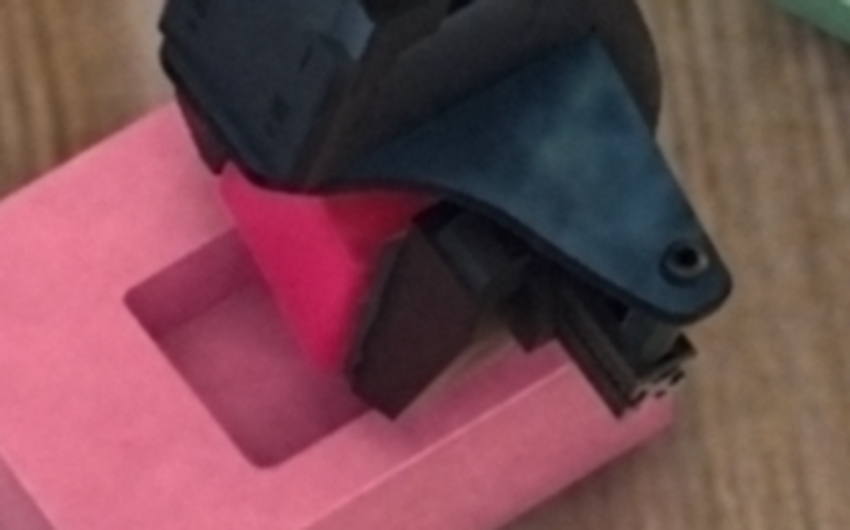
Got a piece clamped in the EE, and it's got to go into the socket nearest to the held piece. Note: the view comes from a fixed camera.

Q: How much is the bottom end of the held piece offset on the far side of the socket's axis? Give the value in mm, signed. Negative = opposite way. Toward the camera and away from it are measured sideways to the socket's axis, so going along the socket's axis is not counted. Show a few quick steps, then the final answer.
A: Lower end at x=368, y=245, socket at x=295, y=321
Gap along the axis ≈ 4.3 mm
Pushed straight in, it lands at x=369, y=261
Its miss has a component of 57.5 px away from the camera
Scale that way ≈ 6.88 px/mm
Offset = 57.5 / 6.88 = 8.4 mm
Final answer: 8.4

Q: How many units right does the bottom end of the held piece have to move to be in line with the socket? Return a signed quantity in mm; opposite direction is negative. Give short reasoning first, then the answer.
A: Lower end at x=368, y=245, socket at x=295, y=321
Gap along the axis ≈ 4.3 mm
Pushed straight in, it lands at x=369, y=261
Its miss has a component of 76.4 px right
Scale that way ≈ 7.85 px/mm
Offset = 76.4 / 7.85 = 9.7 mm
Final answer: -9.7

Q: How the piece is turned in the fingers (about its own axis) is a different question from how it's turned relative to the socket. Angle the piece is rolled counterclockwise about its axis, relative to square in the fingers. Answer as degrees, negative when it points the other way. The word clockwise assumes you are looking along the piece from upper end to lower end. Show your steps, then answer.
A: Across its lower end, its midline runs from x=318, y=148 to x=419, y=342
Square in the fingers, that would run from x=301, y=155 to x=436, y=334
So it's rolled about 10° clockwise
Final answer: -10

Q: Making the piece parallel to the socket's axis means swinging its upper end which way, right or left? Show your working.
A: Lower end at x=368, y=245
10 mm back along its center line: x=384, y=209
If it were straight, that would be at x=367, y=206
The difference has a component of 16.4 px right
At about 7.94 px/mm, that's 16.4 / 7.94 = 2.1 mm
Its upper end leans asin(2.1 / 10) = 12° that way, so its lower end points left
Final answer: Left

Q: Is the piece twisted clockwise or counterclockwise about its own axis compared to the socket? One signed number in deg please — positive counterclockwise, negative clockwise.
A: -7

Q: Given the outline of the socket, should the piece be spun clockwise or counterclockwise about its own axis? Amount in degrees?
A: 7 deg counterclockwise

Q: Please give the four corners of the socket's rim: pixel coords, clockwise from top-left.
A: x=118, y=295, x=333, y=167, x=473, y=348, x=256, y=478

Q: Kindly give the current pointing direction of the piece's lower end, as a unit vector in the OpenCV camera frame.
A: [-0.14, 0.41, 0.90]

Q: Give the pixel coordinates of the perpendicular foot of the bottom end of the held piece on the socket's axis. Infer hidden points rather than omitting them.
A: x=294, y=305
